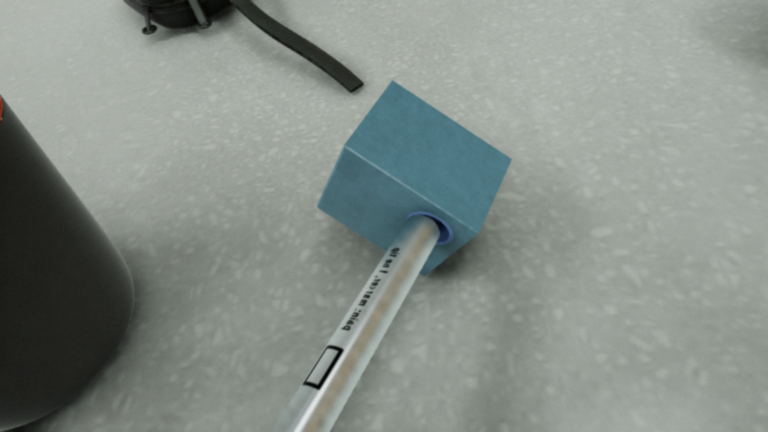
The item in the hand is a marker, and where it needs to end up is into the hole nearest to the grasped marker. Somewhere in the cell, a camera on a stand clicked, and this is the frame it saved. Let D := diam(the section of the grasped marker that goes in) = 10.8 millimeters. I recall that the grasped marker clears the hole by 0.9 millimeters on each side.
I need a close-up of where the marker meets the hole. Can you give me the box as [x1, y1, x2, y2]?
[260, 140, 480, 360]
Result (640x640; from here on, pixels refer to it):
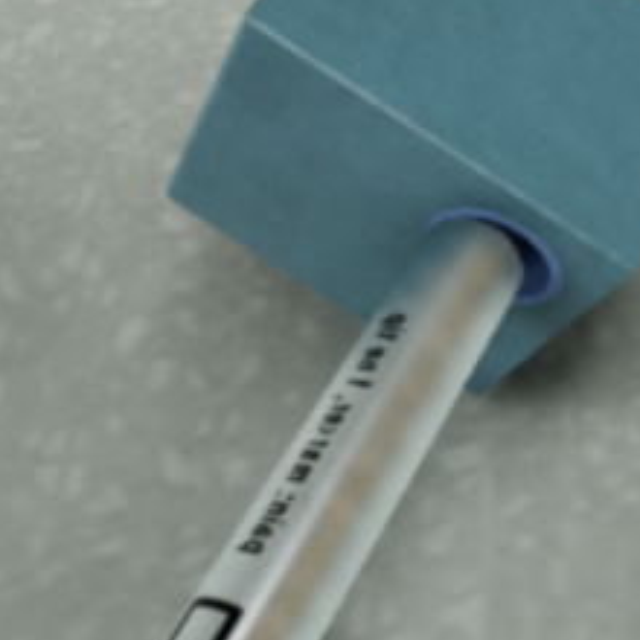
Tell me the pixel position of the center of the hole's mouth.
[493, 257]
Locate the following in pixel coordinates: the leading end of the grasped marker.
[478, 251]
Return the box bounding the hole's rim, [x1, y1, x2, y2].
[438, 216, 550, 297]
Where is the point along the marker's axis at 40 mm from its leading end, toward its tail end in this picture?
[291, 562]
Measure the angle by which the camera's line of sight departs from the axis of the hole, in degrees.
57°
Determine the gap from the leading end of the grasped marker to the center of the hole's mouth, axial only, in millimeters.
1.9 mm
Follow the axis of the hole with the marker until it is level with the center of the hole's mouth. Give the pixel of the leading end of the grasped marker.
[485, 237]
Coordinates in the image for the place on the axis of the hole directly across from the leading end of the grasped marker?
[486, 271]
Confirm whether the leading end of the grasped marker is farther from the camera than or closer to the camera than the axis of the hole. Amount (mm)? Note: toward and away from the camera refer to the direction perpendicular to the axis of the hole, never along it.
closer, 2.7 mm
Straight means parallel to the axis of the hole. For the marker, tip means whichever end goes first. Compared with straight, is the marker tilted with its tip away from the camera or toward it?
It's tilted with its tip away from the camera.
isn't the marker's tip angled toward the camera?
no
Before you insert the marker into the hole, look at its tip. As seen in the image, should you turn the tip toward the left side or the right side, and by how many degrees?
The left side, 2 degrees
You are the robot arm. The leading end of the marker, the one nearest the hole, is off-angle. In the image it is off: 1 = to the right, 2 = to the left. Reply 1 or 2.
1
